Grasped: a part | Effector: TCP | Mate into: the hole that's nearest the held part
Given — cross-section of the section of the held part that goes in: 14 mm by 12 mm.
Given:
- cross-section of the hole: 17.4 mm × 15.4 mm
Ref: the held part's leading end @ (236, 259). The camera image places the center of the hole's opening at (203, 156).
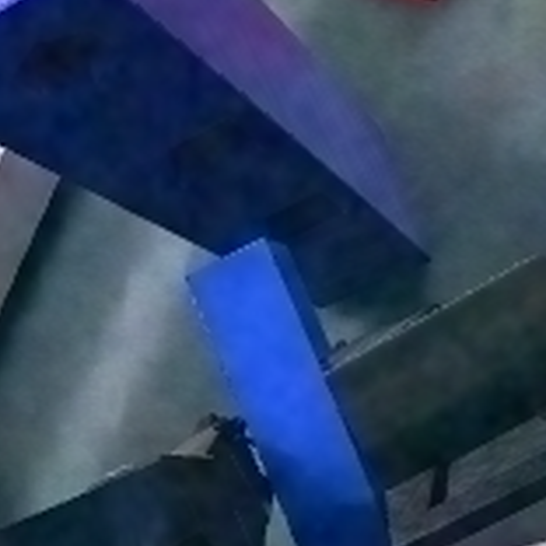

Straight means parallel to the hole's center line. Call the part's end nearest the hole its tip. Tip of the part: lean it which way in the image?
Right
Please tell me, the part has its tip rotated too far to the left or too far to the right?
Too far to the left.
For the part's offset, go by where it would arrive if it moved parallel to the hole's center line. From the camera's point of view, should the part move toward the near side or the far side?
Toward the far side.
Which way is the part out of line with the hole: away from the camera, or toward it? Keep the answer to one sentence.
It is out of line toward the camera.
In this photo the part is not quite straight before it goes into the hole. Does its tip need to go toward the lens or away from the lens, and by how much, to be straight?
Away from the lens, 8.9°
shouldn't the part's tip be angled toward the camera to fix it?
no
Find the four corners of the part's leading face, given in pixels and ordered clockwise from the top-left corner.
(183, 276), (264, 235), (286, 244), (210, 281)
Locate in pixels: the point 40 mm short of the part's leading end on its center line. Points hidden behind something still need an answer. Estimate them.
(337, 500)
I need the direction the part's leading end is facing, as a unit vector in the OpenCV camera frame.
[-0.38, -0.91, 0.16]
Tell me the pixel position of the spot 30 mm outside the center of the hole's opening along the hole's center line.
(255, 314)
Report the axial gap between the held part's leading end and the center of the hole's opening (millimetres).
24.0 mm
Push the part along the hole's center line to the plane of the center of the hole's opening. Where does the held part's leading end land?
(193, 129)
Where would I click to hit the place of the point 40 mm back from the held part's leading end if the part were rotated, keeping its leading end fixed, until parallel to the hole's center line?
(315, 506)
